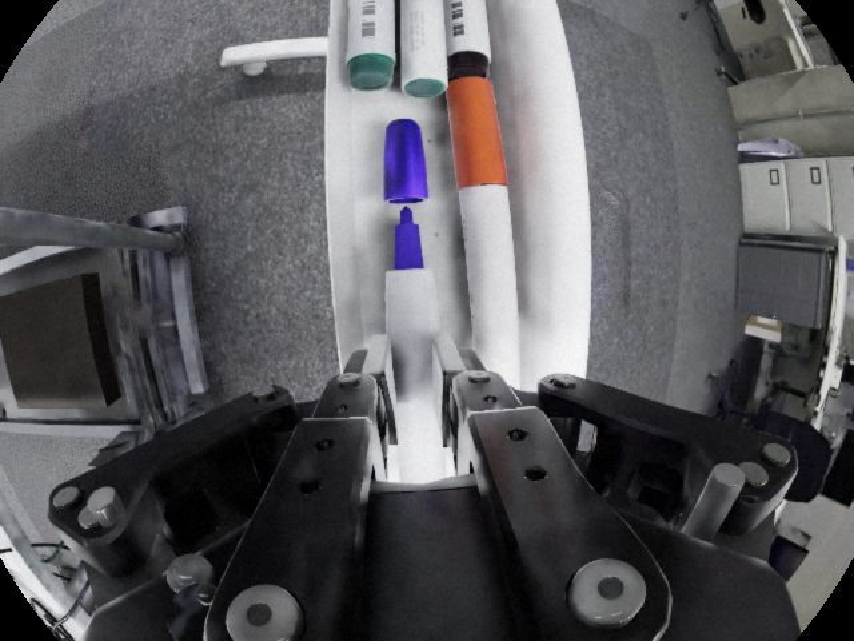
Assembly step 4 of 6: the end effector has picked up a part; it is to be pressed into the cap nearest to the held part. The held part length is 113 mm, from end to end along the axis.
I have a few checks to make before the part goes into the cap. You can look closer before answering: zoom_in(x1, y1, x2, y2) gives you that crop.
zoom_in(330, 160, 470, 300)
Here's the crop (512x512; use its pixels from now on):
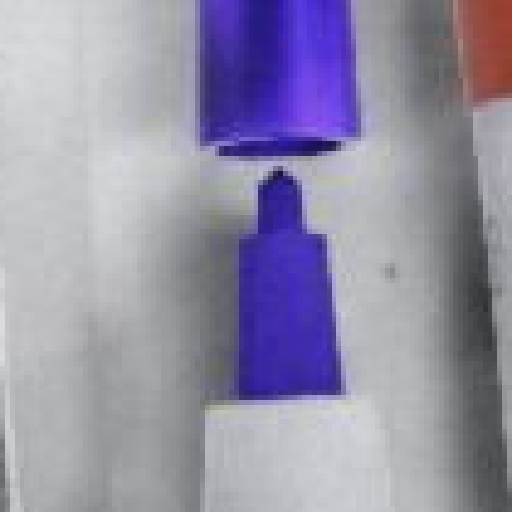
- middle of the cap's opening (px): (279, 148)
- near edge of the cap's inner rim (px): (279, 138)
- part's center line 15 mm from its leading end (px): (287, 325)
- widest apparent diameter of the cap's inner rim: 129 px
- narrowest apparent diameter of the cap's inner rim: 19 px
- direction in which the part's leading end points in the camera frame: [-0.06, -0.99, -0.10]
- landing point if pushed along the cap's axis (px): (277, 149)
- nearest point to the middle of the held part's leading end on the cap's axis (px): (280, 165)
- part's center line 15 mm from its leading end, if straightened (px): (286, 326)
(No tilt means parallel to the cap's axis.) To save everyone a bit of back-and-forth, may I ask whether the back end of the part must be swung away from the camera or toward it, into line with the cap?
Away
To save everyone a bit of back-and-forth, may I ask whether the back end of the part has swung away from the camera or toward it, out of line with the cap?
Toward
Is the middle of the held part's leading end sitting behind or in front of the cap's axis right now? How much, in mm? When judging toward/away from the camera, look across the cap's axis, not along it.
Hard to tell from this view: probably between 3 mm in front and 10 mm behind. A closer look or another angle would help.
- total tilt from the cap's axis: 6 deg
